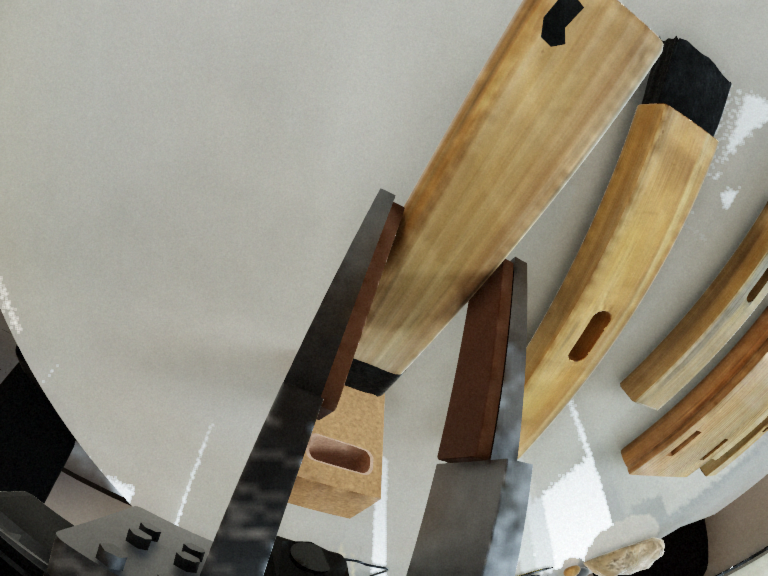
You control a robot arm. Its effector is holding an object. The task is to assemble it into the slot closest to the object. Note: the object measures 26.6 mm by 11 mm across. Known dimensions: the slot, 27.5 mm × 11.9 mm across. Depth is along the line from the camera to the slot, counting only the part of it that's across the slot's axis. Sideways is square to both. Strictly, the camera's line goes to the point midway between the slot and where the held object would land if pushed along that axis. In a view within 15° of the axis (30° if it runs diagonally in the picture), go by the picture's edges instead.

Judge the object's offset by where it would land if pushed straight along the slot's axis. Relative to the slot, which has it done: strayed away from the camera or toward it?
away

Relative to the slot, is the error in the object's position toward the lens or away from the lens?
Away from the lens

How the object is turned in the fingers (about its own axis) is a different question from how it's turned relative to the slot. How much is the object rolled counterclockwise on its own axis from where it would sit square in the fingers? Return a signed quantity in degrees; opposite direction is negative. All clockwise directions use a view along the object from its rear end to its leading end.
0.7

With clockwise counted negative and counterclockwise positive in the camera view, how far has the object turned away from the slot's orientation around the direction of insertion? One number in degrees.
-3.2°

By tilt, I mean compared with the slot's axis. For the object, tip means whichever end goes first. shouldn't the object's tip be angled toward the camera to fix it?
yes

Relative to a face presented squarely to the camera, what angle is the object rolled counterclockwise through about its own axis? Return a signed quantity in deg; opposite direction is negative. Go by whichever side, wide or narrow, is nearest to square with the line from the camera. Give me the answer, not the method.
18.1

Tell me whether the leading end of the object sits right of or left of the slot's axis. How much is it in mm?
left, 16 mm

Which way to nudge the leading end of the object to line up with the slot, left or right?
right

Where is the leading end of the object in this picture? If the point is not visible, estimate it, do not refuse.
[351, 376]

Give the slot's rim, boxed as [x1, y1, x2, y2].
[309, 435, 370, 472]

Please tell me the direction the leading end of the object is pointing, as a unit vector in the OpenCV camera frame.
[-0.39, 0.63, 0.67]

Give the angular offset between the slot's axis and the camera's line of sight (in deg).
33.9°

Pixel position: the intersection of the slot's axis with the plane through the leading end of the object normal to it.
[379, 414]

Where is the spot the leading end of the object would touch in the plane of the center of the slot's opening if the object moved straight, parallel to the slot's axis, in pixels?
[318, 421]

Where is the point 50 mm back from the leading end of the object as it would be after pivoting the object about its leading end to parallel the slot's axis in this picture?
[423, 275]
